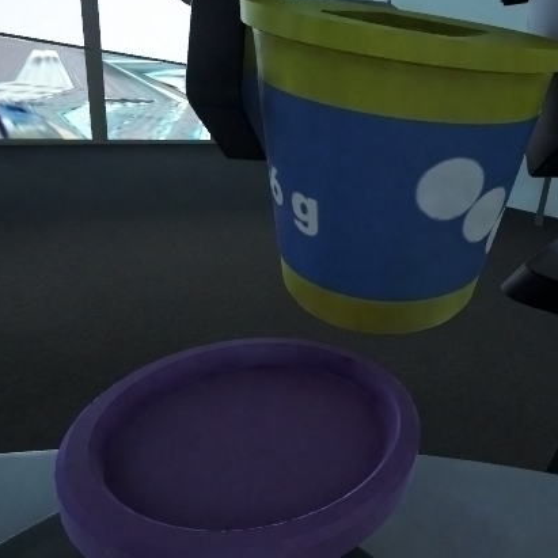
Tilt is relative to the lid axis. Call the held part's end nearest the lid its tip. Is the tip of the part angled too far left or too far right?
Too far right
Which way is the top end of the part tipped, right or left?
It's tipped left.
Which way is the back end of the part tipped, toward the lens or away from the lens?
Toward the lens
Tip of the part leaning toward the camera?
No
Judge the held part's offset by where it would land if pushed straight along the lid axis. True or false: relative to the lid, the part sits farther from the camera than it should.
True
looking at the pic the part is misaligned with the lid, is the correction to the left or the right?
to the left
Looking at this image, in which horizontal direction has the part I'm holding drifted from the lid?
To the right.
